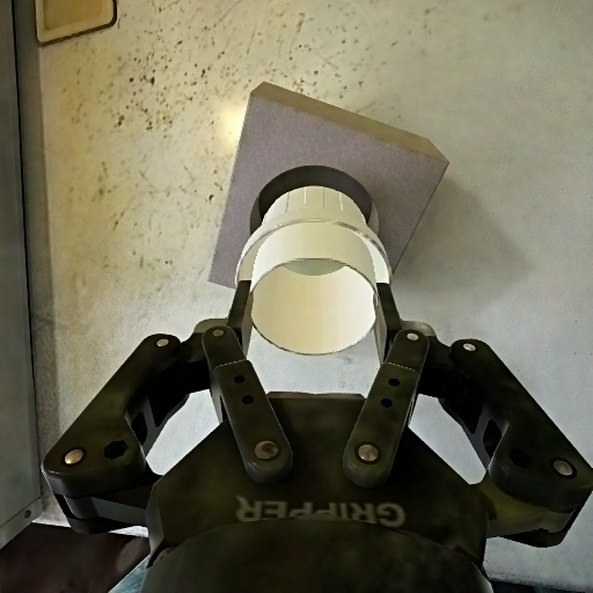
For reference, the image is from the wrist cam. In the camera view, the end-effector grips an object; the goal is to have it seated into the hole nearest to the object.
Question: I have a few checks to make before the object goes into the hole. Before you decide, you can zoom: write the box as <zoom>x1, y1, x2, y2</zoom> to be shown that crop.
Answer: <zoom>200, 100, 460, 360</zoom>
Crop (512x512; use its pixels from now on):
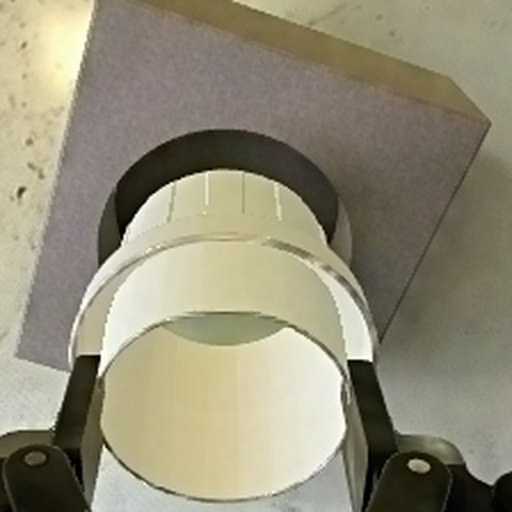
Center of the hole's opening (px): (223, 256)
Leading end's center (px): (223, 263)
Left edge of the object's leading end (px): (121, 258)
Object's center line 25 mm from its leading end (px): (223, 314)
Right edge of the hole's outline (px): (350, 263)
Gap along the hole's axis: 4.7 mm
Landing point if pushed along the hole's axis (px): (224, 256)
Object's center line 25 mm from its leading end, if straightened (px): (221, 302)
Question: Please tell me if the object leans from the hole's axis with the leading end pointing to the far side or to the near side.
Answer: Near side
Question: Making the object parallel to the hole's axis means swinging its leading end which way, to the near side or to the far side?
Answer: Far side
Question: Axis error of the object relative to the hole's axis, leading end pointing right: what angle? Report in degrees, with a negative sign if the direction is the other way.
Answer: -2
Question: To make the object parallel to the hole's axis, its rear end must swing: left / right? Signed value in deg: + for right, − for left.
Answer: -2
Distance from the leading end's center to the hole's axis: 0.3 mm
